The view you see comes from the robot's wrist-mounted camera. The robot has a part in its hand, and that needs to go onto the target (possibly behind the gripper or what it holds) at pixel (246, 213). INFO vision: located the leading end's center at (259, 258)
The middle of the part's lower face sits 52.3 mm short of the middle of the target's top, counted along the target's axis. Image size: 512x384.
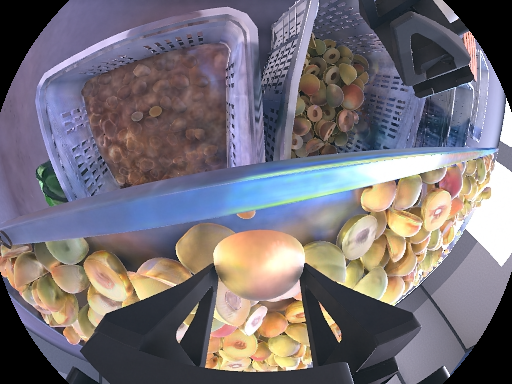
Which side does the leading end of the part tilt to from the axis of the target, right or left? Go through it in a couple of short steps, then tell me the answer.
Leading end at (259, 258)
20 mm back along its center line: (260, 288)
If it were straight, that would be at (268, 285)
The difference has a component of 9.3 px left
At about 1.82 px/mm, that's 9.3 / 1.82 = 5.1 mm
Its rear end leans asin(5.1 / 20) = 15° that way, so its leading end points right
So: Right
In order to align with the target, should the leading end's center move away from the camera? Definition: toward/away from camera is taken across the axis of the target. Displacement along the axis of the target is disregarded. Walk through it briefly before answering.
Leading end at (259, 258), target at (246, 213)
Gap along the axis ≈ 52.3 mm
Pushed straight on, it lands at (243, 209)
Its miss has a component of 4.6 px towards the camera
Scale that way ≈ 0.94 px/mm
Offset = 4.6 / 0.94 = 4.9 mm
So: Yes
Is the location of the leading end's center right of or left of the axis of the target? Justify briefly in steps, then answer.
Leading end at (259, 258), target at (246, 213)
Gap along the axis ≈ 52.3 mm
Pushed straight on, it lands at (243, 209)
Its miss has a component of 1.7 px left
Scale that way ≈ 1.2 px/mm
Offset = 1.7 / 1.2 = 1.4 mm
So: Left
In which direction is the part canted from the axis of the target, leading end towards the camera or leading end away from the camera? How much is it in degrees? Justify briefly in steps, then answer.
Leading end at (259, 258)
20 mm back along its center line: (260, 288)
If it were straight, that would be at (268, 285)
The difference has a component of 0.7 px away from the camera
At about 0.81 px/mm, that's 0.7 / 0.81 = 0.9 mm
Its rear end leans asin(0.9 / 20) = 3° that way, so its leading end points towards the camera
So: Towards, 3 degrees
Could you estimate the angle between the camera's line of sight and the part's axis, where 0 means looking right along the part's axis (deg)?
58 degrees
